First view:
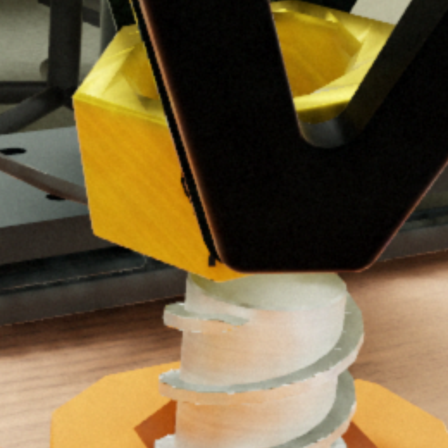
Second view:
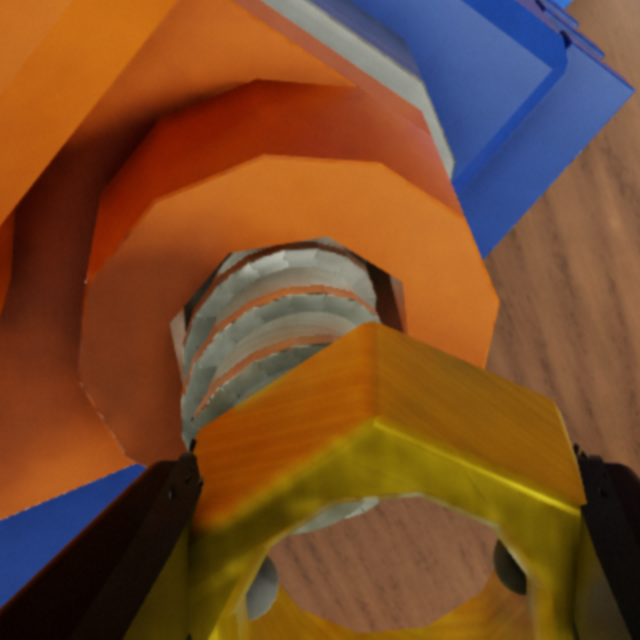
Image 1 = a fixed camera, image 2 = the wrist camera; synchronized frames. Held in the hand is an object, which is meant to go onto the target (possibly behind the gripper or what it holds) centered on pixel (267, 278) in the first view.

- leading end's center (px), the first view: (256, 201)
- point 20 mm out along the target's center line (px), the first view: (283, 84)
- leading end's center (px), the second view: (384, 509)
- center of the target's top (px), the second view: (297, 467)
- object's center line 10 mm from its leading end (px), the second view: (387, 589)
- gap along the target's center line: 5.8 mm
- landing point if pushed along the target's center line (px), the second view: (374, 459)
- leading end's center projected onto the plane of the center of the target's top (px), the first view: (251, 255)

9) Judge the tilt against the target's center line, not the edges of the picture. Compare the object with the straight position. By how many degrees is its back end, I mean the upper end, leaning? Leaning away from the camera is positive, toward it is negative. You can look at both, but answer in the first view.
-10.1°

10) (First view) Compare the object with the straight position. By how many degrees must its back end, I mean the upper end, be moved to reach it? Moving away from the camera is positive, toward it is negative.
+10.1°

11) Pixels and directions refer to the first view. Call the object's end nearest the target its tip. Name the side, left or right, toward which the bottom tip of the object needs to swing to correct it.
left

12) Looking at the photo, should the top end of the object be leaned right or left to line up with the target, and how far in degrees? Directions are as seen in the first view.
Right, 9.3°

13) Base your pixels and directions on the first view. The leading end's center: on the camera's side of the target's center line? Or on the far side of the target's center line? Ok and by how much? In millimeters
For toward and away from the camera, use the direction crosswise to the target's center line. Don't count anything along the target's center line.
6.5 mm to the far side
